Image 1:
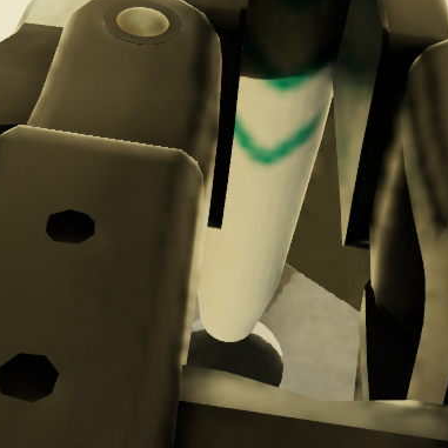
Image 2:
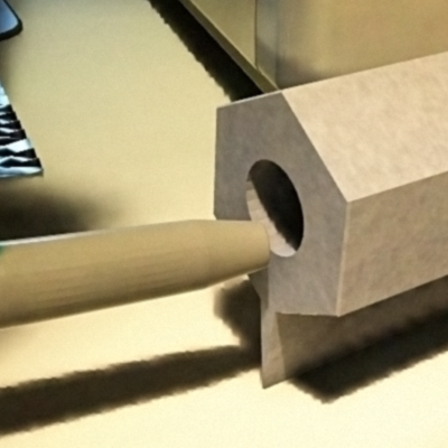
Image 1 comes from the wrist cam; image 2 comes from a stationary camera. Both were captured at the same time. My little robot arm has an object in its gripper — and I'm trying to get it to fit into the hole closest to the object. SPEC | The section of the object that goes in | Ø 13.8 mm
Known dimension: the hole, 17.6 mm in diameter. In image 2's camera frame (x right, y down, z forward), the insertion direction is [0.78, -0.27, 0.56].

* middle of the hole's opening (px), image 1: [223, 366]
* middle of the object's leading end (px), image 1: [228, 316]
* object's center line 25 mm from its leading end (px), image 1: [248, 215]
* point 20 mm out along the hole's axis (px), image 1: [207, 281]
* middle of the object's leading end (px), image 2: [262, 244]
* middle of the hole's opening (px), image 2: [274, 208]
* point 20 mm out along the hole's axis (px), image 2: [175, 238]
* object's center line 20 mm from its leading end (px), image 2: [152, 261]
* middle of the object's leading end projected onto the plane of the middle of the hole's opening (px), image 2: [273, 241]
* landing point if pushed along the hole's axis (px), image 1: [229, 325]
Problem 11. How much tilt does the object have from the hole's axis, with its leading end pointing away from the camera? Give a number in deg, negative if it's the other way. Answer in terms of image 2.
-10
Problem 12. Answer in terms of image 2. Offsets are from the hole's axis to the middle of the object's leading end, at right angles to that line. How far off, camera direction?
3.7 mm too far from the camera.
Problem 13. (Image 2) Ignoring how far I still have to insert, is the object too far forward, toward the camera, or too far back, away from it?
It's too far back.
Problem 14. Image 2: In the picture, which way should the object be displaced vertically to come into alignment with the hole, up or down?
Up
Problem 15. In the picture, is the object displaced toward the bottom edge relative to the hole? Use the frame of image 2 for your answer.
Yes
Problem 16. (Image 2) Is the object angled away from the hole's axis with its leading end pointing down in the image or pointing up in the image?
down
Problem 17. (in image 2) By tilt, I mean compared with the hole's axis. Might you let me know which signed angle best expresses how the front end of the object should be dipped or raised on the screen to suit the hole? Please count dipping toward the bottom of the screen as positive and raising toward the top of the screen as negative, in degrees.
-8°
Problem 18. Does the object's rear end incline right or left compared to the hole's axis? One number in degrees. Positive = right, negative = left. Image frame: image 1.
+12
